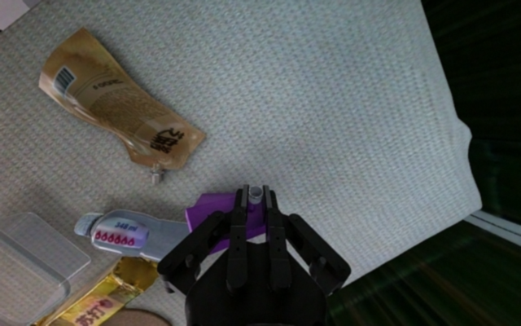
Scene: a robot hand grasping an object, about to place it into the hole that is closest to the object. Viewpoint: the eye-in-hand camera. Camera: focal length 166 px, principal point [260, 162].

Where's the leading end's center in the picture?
[255, 198]
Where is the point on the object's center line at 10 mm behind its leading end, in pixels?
[255, 194]
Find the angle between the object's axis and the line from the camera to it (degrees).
30
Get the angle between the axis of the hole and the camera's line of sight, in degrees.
49
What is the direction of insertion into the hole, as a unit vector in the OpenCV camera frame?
[-0.15, 0.89, 0.43]
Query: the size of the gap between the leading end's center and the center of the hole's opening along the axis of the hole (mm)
17
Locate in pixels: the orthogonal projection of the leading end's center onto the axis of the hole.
[251, 196]
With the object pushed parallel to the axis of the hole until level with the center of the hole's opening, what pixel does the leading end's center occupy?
[253, 209]
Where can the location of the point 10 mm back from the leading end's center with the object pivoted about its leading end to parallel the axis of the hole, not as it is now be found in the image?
[256, 191]
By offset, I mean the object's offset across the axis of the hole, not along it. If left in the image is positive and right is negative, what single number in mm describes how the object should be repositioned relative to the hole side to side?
+5 mm
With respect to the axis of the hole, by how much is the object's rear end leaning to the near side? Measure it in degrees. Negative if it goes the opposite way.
+23
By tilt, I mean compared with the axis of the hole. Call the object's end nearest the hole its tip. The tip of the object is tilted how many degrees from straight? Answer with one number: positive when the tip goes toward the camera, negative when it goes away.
-23°
